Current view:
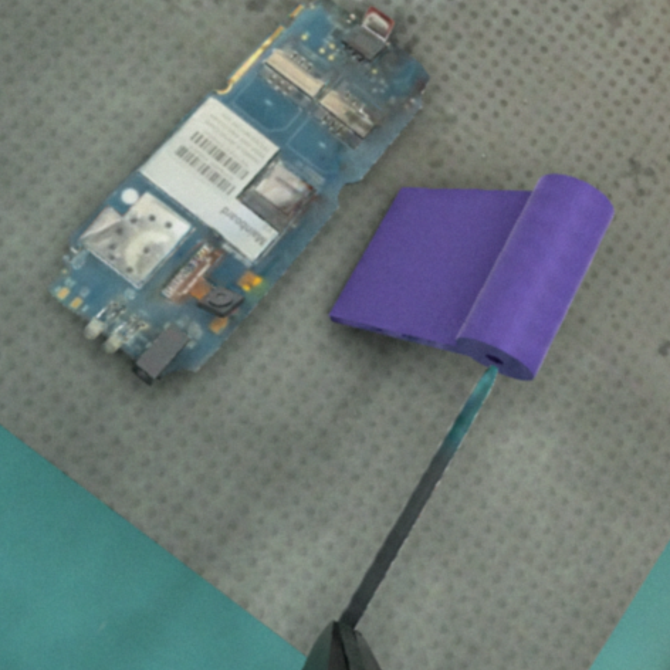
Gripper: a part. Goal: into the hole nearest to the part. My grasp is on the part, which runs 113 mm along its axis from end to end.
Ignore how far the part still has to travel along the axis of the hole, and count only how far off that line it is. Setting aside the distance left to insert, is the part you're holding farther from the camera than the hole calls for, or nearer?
Nearer

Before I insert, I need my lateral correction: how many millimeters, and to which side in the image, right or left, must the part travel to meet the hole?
1 mm, left

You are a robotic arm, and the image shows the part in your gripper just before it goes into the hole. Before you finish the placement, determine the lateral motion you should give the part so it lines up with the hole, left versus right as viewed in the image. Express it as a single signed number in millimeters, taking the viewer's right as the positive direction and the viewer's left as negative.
-1 mm

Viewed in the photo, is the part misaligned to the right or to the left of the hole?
Right

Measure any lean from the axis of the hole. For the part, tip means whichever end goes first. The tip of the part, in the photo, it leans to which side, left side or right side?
right

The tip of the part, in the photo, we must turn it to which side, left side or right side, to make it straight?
left

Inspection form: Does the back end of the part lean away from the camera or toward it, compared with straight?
The back end leans 5° toward the camera.

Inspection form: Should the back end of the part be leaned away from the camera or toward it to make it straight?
The back end should be leaned 5° away from the camera.

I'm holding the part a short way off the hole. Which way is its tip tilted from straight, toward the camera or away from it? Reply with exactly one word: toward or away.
away
